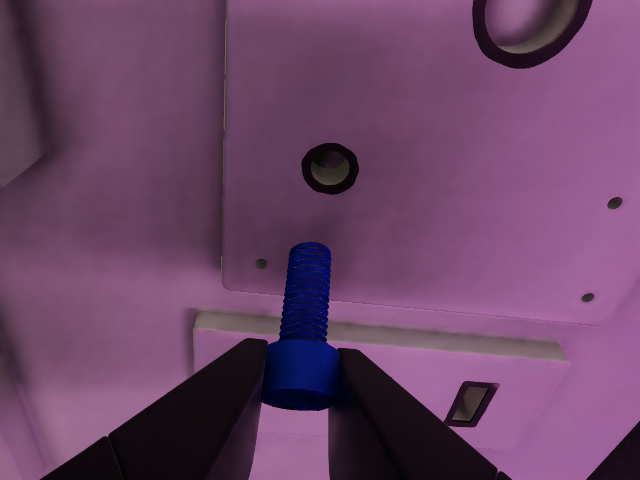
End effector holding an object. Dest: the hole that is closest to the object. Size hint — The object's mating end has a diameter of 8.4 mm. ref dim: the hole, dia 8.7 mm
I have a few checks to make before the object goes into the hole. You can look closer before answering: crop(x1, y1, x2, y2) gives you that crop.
crop(70, 0, 460, 390)
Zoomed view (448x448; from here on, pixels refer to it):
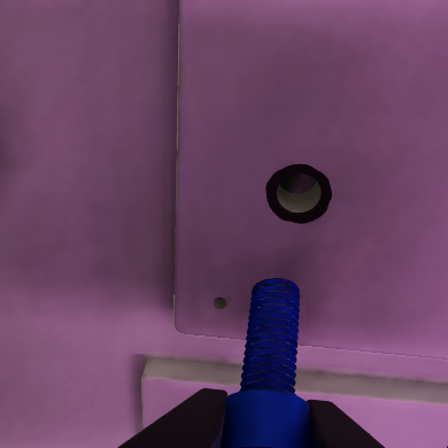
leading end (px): (276, 291)
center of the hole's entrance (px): (298, 194)
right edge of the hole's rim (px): (321, 194)
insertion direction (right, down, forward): [-0.01, -0.56, 0.83]
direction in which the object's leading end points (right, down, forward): [0.04, -0.82, 0.57]
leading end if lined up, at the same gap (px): (302, 250)
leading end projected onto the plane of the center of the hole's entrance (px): (276, 231)
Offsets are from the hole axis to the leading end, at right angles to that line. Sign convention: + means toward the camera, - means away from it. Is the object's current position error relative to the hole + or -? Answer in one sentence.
The error is -.
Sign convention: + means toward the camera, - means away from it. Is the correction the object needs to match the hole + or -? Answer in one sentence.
The correction is +.
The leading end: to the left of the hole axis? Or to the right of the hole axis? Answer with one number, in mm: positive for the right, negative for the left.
-4.6
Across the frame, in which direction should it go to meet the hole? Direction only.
right
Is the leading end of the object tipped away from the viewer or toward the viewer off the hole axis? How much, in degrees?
21 degrees toward
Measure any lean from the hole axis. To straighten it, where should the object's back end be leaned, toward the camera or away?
It should be leaned toward the camera.
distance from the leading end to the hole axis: 9.2 mm
